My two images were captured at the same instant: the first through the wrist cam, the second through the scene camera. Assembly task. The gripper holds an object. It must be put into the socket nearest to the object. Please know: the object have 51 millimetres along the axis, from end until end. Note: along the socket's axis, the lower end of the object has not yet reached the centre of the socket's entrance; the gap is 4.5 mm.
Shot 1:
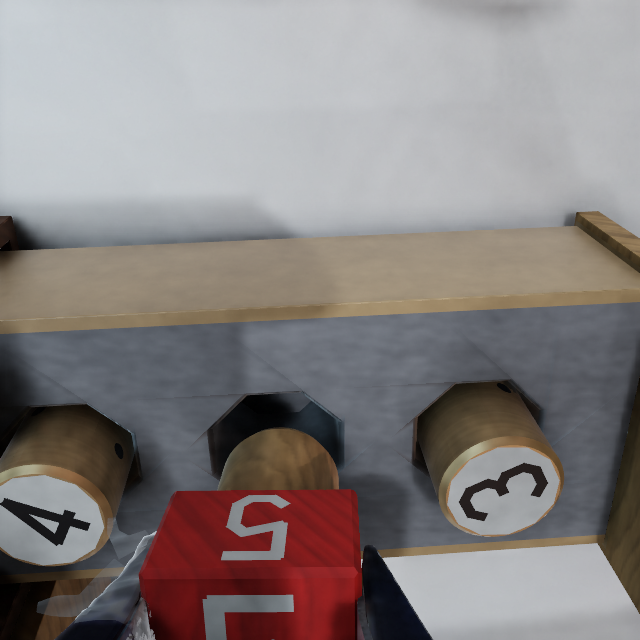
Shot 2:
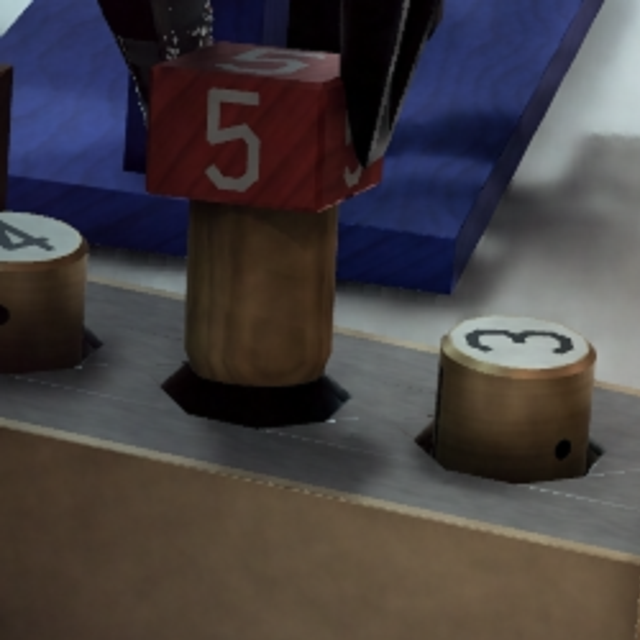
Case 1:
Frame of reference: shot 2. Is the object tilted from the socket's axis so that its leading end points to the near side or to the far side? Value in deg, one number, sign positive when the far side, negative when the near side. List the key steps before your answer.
Leading end at (256, 372)
50 mm back along its center line: (269, 67)
If it were straight, that would be at (278, 81)
The difference has a component of 17.0 px to the far side
At about 2.05 px/mm, that's 17.0 / 2.05 = 8.3 mm
Its rear end leans asin(8.3 / 50) = 10° that way, so its leading end points to the near side
=> -10
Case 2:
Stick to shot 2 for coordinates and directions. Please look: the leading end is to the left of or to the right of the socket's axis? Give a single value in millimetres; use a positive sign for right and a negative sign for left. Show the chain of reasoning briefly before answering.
Leading end at (256, 372), socket at (255, 391)
Gap along the axis ≈ 4.5 mm
Pushed straight in, it lands at (254, 397)
Its miss has a component of 0.4 px left
Scale that way ≈ 6.17 px/mm
Offset = 0.4 / 6.17 = 0.1 mm
=> -0.1
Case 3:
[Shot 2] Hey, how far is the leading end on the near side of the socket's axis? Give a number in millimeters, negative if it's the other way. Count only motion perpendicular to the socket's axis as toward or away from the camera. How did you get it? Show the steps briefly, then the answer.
Shot 2: leading end at (256, 372), socket at (255, 391)
Shot 1: leading end at (282, 471), socket at (277, 449)
Let g be the gap along the axis, d the offset away from shot 2's camera, and s the offset to the right in shot 2
s ≈ -0.1 mm
In shot 2 it looks 3.1 mm out along the axis: 0.92 g + 0.38 d = 3.1
In shot 1 it looks 4.6 mm out along the axis: 0.6 g - 0.74 d - 0.3 s = 4.6
Solving: g = 4.4 mm, d = -2.6 mm
=> 2.6
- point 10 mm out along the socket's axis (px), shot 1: (277, 479)
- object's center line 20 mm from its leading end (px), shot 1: (273, 528)
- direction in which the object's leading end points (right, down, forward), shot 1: [0.02, -0.30, 0.95]
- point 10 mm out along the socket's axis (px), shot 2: (259, 334)
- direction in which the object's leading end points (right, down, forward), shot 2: [-0.06, 0.97, 0.22]
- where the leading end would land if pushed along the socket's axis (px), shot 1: (281, 458)
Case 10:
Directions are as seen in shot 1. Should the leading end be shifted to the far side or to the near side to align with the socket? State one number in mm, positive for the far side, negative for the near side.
-2.4
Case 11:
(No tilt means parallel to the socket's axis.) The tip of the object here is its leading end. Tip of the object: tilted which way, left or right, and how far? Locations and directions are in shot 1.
5° to the right
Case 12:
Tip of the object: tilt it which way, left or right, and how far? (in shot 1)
5° to the left
